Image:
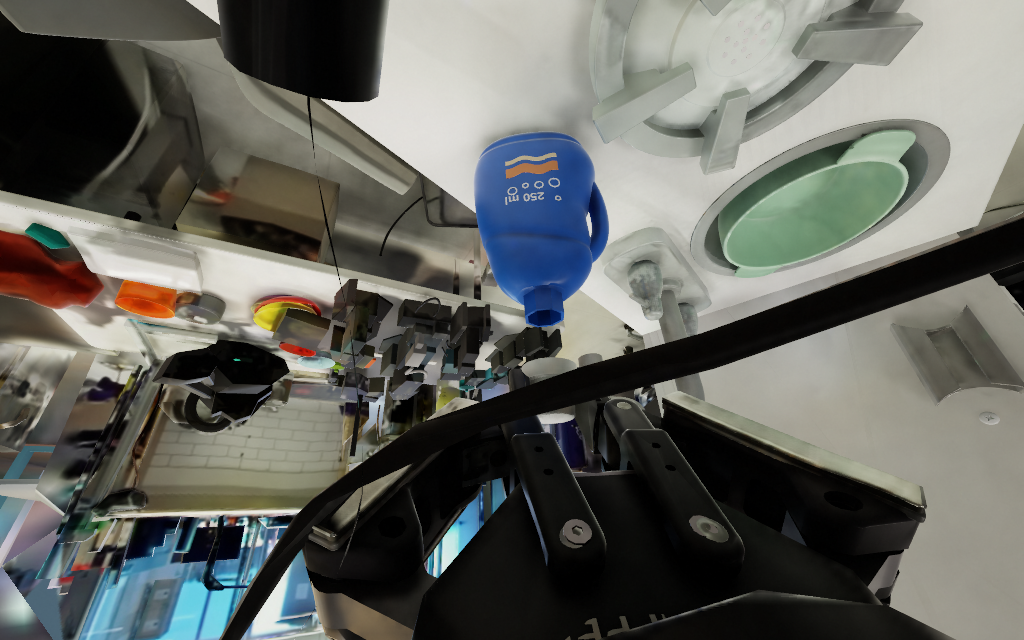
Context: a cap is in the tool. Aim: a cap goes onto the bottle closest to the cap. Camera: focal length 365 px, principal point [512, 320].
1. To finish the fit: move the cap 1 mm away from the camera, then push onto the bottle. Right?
Not yet. That move goes the wrong way. Shift the cap 1 mm towards the camera. Then guide it straight on.
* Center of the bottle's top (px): [544, 318]
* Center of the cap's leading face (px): [548, 366]
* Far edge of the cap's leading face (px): [549, 375]
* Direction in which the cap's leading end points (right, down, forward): [-0.04, -0.88, 0.47]
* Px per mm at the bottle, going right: 2.1
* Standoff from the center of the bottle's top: 25 mm
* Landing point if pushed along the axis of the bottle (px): [543, 319]
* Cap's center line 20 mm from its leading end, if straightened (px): [553, 410]
